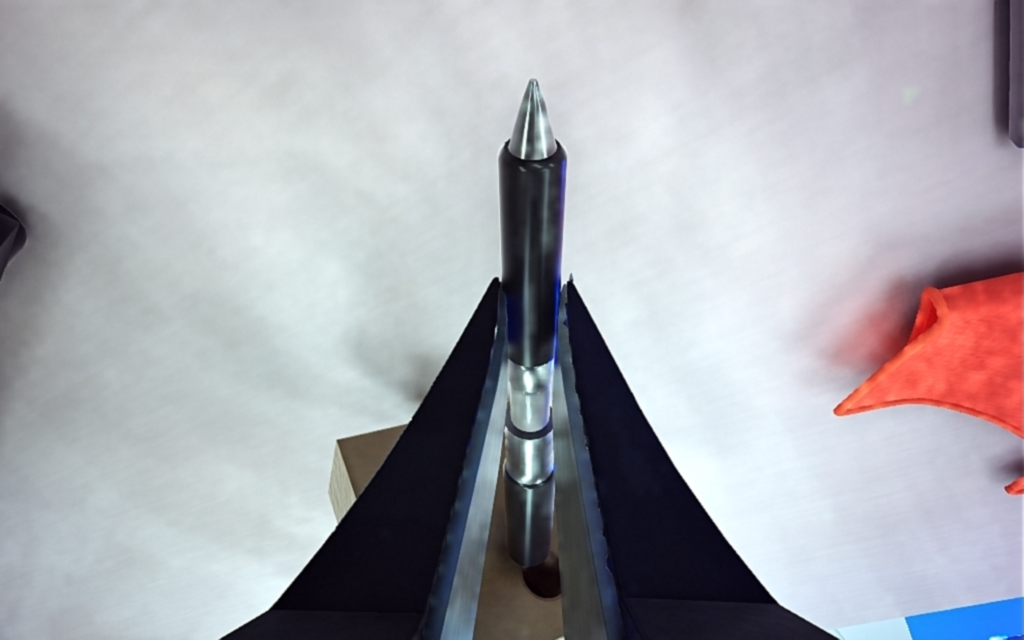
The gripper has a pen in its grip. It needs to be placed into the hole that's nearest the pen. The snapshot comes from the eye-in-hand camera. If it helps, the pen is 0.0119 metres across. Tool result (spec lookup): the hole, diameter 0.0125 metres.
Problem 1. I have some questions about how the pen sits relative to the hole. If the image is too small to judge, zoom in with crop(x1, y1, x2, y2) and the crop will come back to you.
crop(410, 430, 620, 640)
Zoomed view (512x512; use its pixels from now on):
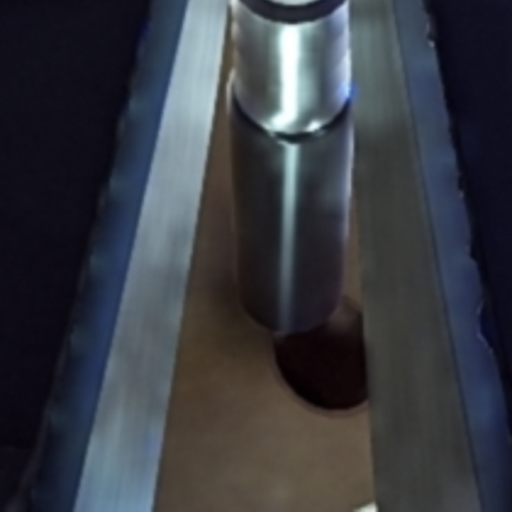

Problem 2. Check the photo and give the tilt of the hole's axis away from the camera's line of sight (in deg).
30°

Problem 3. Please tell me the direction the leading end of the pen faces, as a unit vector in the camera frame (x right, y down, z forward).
[0.01, 0.71, 0.71]

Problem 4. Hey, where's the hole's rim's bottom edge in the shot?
(331, 410)

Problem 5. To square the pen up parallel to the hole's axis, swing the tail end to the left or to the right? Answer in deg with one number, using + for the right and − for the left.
16

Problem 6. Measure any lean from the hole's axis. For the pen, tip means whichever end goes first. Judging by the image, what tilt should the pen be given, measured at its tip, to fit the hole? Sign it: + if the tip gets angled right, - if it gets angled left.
-16°

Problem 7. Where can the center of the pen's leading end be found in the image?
(289, 285)

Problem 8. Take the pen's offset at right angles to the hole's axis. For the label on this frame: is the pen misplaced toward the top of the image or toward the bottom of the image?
Top

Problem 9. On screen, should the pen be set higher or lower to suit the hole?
lower

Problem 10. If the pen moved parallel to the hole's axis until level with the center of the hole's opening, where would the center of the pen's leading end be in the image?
(285, 292)

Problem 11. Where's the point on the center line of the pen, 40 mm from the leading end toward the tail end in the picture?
(291, 83)

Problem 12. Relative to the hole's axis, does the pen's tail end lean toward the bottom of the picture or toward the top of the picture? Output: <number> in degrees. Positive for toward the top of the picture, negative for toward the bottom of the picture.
1

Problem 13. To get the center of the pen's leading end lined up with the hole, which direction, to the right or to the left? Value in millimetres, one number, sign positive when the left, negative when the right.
-4.8

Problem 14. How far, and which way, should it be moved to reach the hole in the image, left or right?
4.8 mm right

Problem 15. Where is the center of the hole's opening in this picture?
(329, 352)

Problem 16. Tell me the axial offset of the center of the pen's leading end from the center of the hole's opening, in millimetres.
1.6 mm
